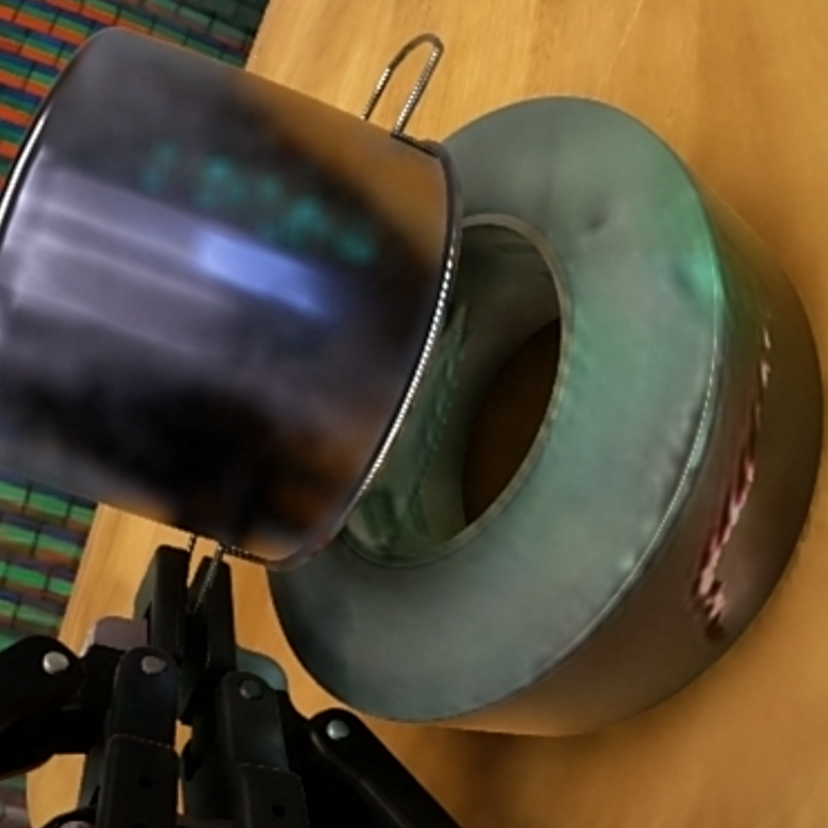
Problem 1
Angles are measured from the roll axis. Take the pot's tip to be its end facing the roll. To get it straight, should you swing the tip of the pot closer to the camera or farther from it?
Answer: farther

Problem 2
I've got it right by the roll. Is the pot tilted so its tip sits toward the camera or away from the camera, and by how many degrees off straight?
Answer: Tip toward the camera, 12°

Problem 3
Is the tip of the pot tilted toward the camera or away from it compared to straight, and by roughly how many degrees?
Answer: Toward the camera, 12°

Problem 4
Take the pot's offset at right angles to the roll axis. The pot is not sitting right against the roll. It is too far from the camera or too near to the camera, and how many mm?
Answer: Too far from the camera, by 6 mm.
